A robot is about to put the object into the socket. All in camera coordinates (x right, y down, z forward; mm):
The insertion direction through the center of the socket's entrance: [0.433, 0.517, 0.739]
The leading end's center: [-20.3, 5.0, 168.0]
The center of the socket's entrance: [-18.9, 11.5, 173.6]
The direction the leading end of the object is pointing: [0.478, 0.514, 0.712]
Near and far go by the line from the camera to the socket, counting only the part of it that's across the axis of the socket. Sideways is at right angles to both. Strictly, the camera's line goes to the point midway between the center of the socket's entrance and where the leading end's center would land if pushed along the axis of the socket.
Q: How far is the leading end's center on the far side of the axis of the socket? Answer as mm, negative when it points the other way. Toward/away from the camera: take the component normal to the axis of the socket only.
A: 0.0
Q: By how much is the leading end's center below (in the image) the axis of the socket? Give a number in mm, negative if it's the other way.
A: -3.2
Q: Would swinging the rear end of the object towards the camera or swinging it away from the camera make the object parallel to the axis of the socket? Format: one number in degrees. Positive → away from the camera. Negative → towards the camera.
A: -3
